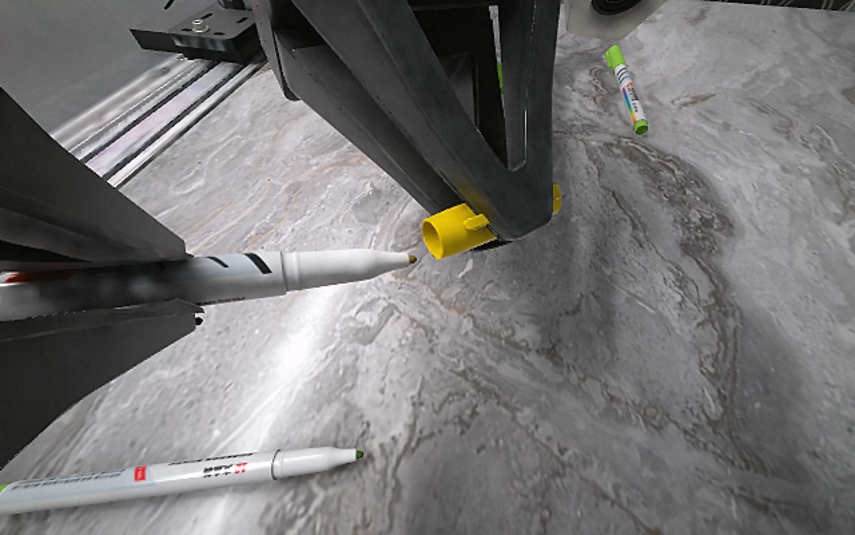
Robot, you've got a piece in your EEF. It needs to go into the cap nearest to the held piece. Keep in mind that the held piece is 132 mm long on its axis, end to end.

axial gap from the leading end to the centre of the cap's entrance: 3.7 mm
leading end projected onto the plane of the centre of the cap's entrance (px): [428, 254]

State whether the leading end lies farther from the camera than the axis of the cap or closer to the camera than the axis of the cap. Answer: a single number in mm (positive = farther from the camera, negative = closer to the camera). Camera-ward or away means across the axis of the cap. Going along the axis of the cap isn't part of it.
5.9

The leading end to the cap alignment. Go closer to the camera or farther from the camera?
closer
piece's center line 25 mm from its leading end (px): [318, 269]
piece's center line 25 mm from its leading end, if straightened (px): [325, 295]

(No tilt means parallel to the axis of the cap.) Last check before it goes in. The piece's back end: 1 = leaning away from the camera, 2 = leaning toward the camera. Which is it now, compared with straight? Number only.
2
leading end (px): [416, 258]
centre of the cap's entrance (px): [431, 239]
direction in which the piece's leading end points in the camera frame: [0.91, -0.11, 0.41]
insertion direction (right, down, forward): [0.87, -0.36, 0.33]
